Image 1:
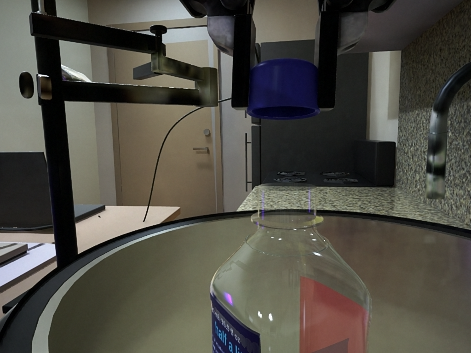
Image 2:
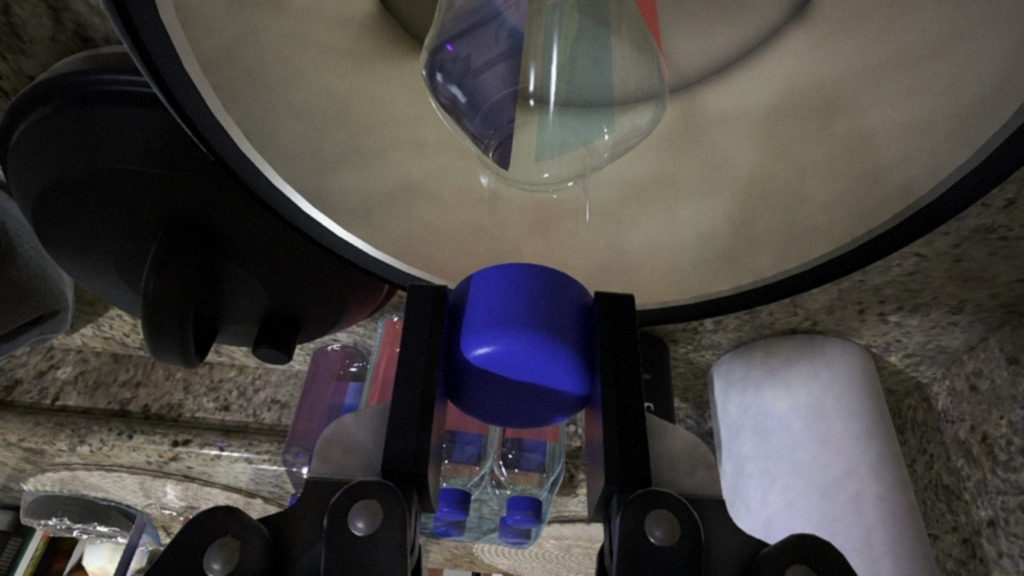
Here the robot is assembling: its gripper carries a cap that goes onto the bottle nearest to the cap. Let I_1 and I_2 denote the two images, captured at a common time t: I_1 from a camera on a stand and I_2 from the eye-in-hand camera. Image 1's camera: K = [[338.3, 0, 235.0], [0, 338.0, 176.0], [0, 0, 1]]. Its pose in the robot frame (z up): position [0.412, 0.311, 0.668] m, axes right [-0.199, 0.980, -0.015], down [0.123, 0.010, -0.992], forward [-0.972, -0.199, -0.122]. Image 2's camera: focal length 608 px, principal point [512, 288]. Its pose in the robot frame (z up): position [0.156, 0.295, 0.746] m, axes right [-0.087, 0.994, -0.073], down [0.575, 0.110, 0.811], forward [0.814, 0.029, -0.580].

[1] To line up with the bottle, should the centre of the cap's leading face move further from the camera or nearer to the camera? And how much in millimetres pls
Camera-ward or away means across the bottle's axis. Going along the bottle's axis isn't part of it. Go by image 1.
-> Nearer, 1.9 mm

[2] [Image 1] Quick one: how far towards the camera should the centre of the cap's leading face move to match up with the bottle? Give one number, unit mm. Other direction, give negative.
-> 1.9

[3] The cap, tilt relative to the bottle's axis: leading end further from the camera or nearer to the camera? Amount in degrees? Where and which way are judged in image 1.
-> Nearer, 8°

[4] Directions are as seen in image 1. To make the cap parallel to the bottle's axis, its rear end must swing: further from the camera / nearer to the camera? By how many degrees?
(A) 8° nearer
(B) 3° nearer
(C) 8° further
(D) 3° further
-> A
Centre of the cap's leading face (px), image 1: [282, 113]
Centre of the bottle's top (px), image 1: [286, 186]
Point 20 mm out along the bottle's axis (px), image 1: [286, 140]
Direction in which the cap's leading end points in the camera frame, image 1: [-0.02, 1.00, -0.01]
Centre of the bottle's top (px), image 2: [537, 210]
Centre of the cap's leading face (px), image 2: [521, 314]
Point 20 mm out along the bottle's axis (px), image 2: [532, 276]
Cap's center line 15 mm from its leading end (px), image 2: [518, 373]
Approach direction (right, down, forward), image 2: [0.07, -0.81, 0.58]
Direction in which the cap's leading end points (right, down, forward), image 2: [0.06, -0.73, 0.68]
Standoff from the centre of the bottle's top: 31.5 mm
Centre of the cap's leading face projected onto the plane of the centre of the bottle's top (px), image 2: [530, 204]
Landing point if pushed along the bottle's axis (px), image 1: [282, 185]

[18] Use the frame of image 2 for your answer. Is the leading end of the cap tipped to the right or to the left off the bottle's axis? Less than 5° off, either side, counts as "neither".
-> neither
